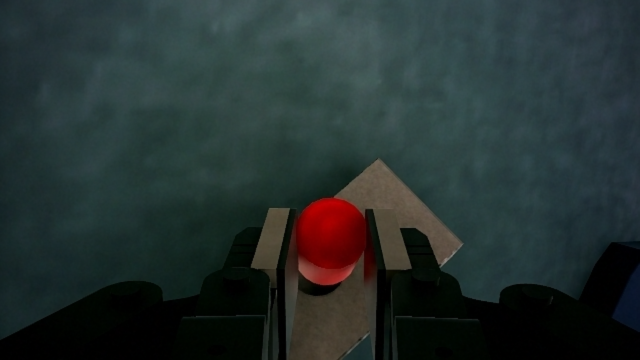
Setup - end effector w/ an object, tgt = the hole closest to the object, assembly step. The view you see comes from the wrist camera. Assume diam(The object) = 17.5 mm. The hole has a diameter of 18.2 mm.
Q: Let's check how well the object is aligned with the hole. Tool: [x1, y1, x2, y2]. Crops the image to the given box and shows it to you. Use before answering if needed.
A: [260, 210, 390, 340]
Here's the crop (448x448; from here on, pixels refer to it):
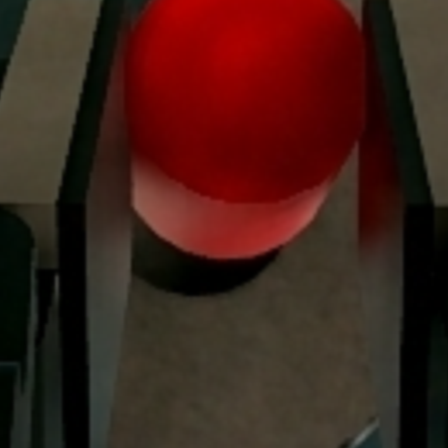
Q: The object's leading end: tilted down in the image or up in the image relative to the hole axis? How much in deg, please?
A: up, 0.7°
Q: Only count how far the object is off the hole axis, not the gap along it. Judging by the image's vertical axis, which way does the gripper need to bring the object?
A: Up
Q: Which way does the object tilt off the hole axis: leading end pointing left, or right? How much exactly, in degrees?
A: left, 3.7°
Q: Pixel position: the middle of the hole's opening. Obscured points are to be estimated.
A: [197, 196]
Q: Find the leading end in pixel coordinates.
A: [225, 153]
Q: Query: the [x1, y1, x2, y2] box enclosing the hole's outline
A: [98, 100, 295, 295]
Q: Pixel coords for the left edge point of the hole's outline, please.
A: [97, 196]
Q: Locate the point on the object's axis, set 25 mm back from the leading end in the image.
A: [245, 87]
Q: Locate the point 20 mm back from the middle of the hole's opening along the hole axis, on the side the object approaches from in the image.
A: [192, 152]
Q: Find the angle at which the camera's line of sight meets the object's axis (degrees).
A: 11.3°
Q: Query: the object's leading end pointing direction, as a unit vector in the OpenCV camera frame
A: [-0.05, 0.30, 0.95]
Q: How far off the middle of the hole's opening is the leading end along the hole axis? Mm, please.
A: Hard to tell when looking along the axis: probably 17 to 39 mm. A look from the side would help.
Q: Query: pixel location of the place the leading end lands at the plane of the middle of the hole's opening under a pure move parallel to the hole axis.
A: [227, 206]
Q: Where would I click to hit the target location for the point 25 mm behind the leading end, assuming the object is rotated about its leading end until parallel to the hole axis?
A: [222, 82]
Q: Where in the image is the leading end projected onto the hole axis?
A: [191, 142]
